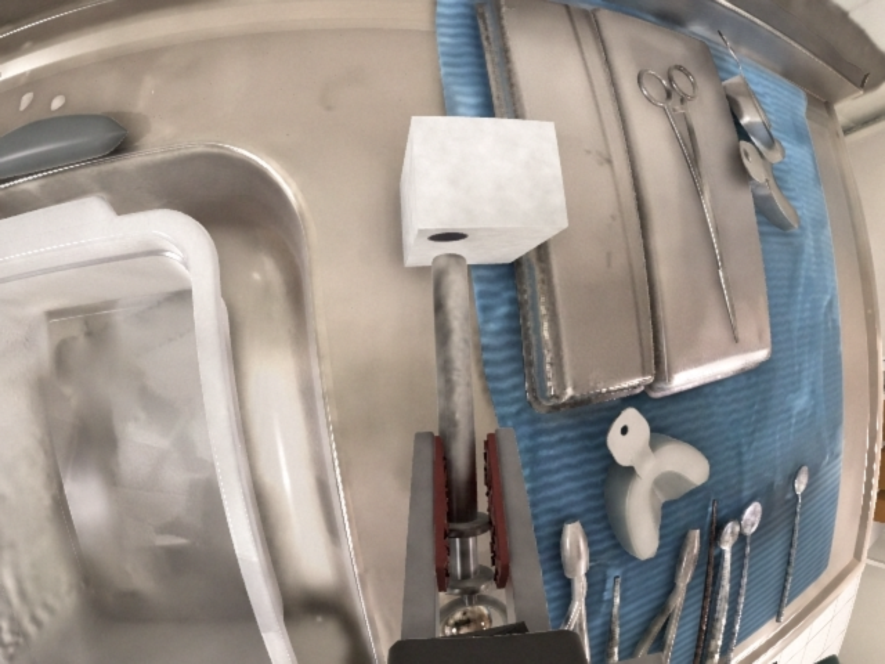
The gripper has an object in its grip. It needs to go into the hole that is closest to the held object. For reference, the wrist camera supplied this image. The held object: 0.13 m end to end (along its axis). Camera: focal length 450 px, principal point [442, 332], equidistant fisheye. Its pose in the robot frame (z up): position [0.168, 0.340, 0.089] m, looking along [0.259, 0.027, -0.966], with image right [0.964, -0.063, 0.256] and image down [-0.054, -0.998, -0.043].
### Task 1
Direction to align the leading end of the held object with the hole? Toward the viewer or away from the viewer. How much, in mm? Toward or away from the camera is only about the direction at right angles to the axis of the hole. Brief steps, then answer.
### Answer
Leading end at [448, 256], hole at [447, 237]
Gap along the axis ≈ 7.6 mm
Pushed straight in, it lands at [446, 230]
Its miss has a component of 6.6 px toward the viewer
Scale that way ≈ 0.8 px/mm
Offset = 6.6 / 0.8 = 8.2 mm
=> Away, 8.2 mm
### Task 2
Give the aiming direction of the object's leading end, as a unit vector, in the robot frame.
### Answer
[0.03, 1.00, -0.08]
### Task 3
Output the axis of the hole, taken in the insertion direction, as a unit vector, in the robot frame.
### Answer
[0.00, 1.00, 0.00]
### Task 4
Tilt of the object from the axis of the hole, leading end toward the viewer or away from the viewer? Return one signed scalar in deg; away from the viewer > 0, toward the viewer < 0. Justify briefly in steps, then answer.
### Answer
Leading end at [448, 256]
50 mm back along its center line: [458, 432]
If it were straight, that would be at [460, 430]
The difference has a component of 2.9 px toward the viewer
At about 0.69 px/mm, that's 2.9 / 0.69 = 4.2 mm
Its tail end leans asin(4.2 / 50) = 5° that way, so its leading end points away from the viewer
=> +5
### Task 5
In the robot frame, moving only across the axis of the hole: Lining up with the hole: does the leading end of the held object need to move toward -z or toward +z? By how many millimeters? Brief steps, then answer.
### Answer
Move to the right ≈ 0.2 mm, along [0.96, 0.00, 0.28]
Move away from the viewer ≈ 8.2 mm, along [0.28, 0.00, -0.96]
z: 0.2 × 0.28 + 8.2 × -0.96 = -7.8 mm
=> -z, 7.8 mm
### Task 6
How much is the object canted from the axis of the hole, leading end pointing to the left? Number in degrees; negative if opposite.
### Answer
0
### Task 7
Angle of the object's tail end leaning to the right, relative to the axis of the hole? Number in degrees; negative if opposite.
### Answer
0
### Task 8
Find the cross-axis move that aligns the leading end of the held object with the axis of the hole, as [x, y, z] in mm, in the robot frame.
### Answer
[2.5, 0.0, -7.8]
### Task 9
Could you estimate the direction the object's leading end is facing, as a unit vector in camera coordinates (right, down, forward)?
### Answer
[-0.06, -0.99, 0.11]
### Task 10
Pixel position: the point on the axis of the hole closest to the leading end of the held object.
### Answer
[449, 261]
